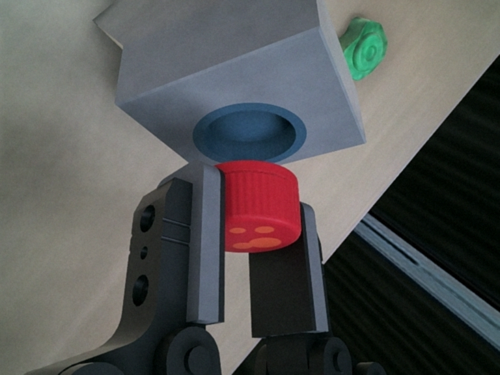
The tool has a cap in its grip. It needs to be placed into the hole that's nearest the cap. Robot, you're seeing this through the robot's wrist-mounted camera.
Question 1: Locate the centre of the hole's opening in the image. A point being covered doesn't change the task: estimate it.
[249, 138]
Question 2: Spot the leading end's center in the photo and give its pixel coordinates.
[245, 185]
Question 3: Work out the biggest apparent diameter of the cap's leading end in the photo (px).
105 px
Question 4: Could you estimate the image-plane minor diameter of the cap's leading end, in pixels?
46 px
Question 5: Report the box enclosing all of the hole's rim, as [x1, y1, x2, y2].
[203, 110, 296, 161]
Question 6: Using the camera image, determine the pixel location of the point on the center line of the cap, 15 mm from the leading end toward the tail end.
[246, 236]
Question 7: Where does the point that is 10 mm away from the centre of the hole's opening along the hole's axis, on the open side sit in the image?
[250, 163]
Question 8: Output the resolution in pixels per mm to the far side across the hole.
1.6
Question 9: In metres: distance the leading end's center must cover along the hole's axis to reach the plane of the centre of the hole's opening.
0.0273 m
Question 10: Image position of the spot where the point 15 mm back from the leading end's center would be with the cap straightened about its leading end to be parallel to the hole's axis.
[247, 235]
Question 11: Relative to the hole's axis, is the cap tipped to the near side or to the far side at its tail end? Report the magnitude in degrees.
far side, 1 degree
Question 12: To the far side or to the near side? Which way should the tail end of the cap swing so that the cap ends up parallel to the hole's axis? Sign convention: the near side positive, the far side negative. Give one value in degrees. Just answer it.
+1
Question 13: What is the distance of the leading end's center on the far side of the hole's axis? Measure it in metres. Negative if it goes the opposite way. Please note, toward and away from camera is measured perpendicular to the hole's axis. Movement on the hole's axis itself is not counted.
-0.0177
